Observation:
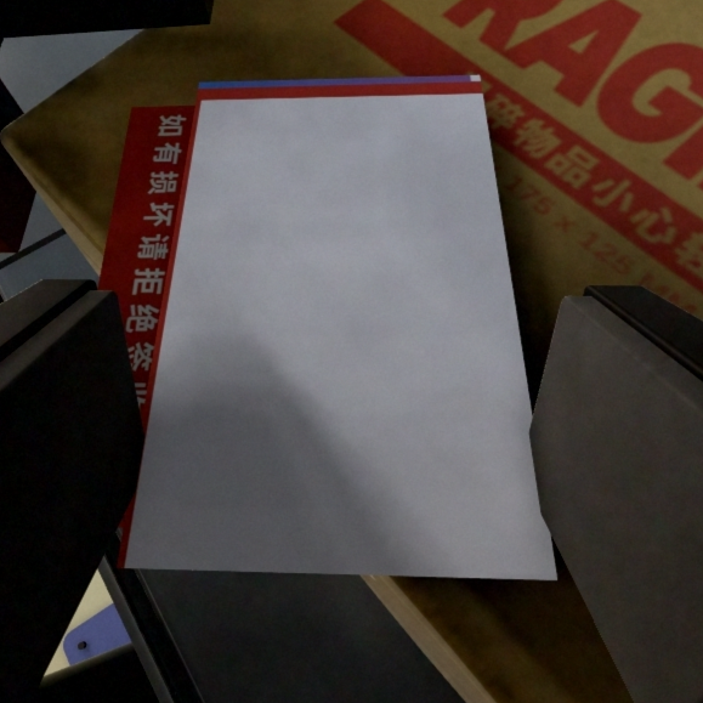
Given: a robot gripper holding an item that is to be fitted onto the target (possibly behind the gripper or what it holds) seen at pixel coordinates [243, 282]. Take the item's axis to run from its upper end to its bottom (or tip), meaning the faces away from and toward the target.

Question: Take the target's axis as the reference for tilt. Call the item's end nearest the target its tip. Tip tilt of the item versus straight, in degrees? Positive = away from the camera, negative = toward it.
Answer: -4°
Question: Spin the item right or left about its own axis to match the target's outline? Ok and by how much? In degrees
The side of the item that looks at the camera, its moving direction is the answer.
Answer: 0°
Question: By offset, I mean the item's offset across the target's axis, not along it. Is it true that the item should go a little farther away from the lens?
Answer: Yes
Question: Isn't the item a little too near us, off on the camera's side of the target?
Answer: Yes
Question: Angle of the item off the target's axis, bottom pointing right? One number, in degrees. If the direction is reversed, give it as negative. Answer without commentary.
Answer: -1
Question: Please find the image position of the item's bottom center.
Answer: (335, 271)
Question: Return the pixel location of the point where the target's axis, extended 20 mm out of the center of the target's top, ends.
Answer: (217, 211)
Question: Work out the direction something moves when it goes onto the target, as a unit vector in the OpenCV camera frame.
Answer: [0.06, 0.34, 0.94]
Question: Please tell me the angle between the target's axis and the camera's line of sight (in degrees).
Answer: 32
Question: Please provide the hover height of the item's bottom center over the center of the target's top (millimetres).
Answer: 8.3
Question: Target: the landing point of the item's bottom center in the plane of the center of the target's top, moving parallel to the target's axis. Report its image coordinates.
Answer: (335, 296)
